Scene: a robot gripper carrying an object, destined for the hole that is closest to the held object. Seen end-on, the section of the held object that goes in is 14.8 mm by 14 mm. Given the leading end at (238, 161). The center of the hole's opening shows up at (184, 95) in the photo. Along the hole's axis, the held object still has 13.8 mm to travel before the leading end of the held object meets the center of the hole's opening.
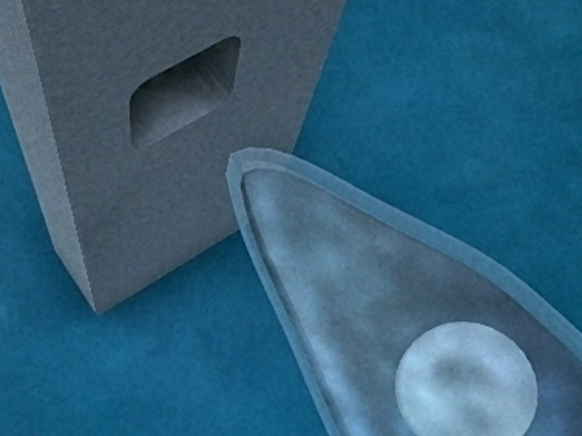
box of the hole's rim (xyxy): [128, 28, 243, 155]
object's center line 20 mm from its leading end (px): (329, 263)
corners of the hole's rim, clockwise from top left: (128, 89), (243, 28), (230, 100), (131, 155)
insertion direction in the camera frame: [-0.56, -0.78, 0.28]
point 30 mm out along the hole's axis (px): (303, 249)
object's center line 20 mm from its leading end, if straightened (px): (321, 269)
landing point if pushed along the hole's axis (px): (185, 93)
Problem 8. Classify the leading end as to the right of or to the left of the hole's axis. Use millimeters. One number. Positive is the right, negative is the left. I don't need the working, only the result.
+0.3
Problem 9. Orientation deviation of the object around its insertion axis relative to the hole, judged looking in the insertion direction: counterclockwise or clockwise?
counterclockwise
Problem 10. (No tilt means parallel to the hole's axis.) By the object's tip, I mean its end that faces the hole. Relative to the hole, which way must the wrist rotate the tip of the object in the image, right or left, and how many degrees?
Right, 3.9 degrees
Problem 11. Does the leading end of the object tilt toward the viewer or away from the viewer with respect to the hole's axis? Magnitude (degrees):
away, 0.1°
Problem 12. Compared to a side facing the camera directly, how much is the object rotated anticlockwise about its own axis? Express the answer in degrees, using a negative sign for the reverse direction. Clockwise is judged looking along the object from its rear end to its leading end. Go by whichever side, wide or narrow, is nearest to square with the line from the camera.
-4.5
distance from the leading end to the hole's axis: 0.4 mm
